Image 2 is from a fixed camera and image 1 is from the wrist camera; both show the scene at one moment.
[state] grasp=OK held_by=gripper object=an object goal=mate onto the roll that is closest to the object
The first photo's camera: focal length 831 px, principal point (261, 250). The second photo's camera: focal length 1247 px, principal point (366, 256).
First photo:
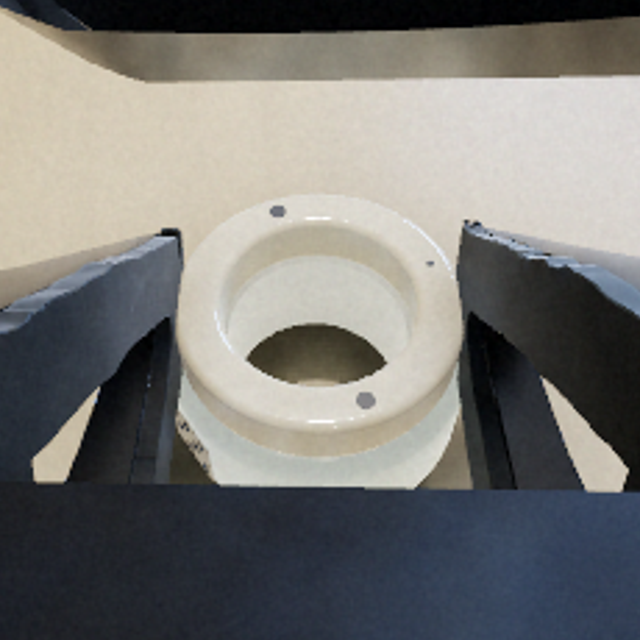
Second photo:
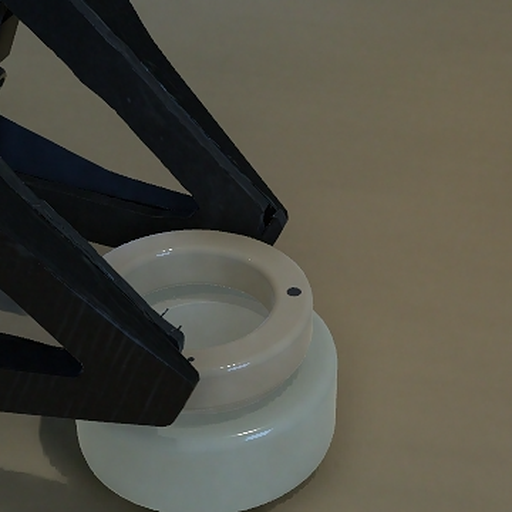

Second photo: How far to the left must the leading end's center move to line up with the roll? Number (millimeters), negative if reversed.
-2
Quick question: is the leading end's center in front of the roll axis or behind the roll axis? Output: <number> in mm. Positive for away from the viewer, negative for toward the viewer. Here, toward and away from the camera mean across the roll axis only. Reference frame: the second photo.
1
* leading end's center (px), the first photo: (317, 331)
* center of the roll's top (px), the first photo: (317, 332)
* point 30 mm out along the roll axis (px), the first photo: (321, 190)
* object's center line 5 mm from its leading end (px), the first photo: (317, 311)
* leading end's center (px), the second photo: (194, 334)
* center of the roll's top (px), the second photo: (204, 349)
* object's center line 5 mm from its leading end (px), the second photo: (193, 310)
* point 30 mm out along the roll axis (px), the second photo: (198, 197)
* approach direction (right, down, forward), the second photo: [-0.04, 0.81, 0.58]
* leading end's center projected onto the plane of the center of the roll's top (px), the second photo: (194, 347)
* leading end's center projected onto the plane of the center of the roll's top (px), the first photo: (317, 342)
